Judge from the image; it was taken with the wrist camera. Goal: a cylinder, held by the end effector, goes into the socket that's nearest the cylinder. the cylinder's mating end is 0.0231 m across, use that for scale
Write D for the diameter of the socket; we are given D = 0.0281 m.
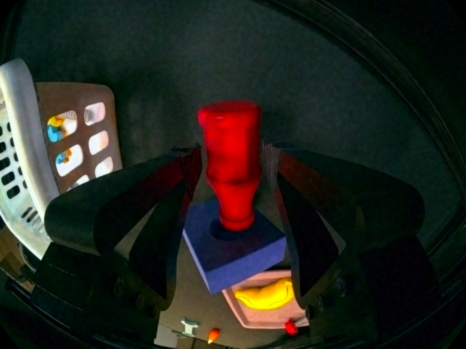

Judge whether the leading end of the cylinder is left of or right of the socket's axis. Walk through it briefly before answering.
Leading end at (237, 219), socket at (228, 226)
Gap along the axis ≈ 6.9 mm
Pushed straight in, it lands at (237, 226)
Its miss has a component of 9.0 px right
Scale that way ≈ 1.41 px/mm
Offset = 9.0 / 1.41 = 6.4 mm
So: right

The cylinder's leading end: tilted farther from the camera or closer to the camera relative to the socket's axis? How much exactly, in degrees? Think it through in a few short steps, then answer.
If it were straight, the cylinder would be seen about 51° from end-on
It's seen about 46° from end-on
Its tail end leans 51 - 46 = 5° closer to the camera, so its leading end points farther from the camera
So: farther, 5°
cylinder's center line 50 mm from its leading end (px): (232, 152)
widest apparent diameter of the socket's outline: 40 px
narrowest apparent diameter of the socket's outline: 26 px
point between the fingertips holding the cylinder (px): (232, 147)
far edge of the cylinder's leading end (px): (235, 208)
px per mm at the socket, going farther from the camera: 0.9
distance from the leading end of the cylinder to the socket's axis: 6.4 mm
